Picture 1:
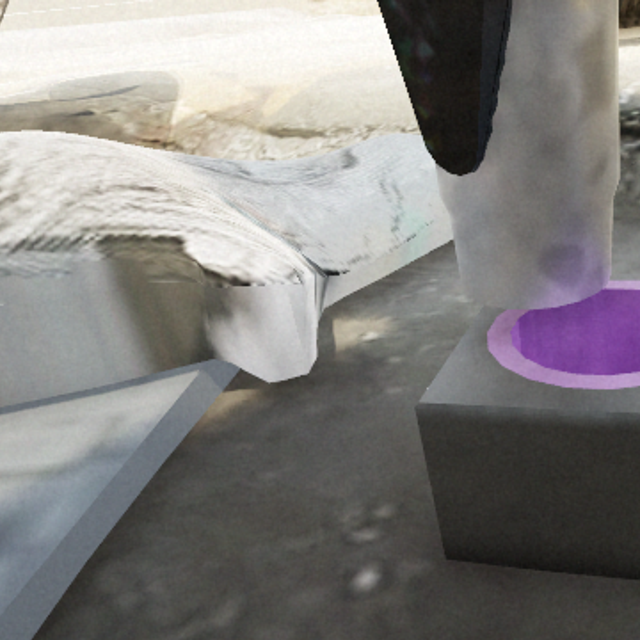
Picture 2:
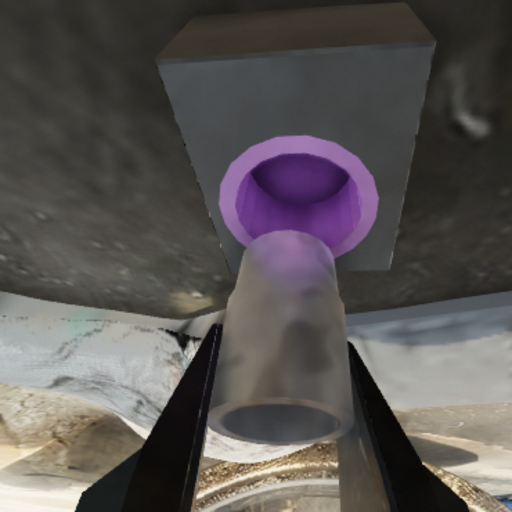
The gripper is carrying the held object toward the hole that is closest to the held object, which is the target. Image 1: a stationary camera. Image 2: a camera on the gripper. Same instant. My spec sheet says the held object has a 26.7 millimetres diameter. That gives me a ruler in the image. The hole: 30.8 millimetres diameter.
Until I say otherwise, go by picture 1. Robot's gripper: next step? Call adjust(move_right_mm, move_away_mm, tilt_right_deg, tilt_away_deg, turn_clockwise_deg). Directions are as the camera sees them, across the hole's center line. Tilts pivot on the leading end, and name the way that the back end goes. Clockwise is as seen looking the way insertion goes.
adjust(11.0, -5.8, -1, 1, 0)
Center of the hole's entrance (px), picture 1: (608, 327)
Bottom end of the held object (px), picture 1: (536, 278)
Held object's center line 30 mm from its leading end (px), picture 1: (520, 73)
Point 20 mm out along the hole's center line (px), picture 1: (604, 200)
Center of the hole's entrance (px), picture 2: (298, 211)
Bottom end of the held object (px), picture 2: (288, 264)
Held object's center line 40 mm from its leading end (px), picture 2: (280, 425)
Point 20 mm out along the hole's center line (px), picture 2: (296, 272)
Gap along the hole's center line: 7 mm
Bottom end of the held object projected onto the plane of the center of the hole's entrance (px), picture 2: (289, 246)
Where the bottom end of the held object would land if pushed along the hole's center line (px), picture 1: (539, 316)
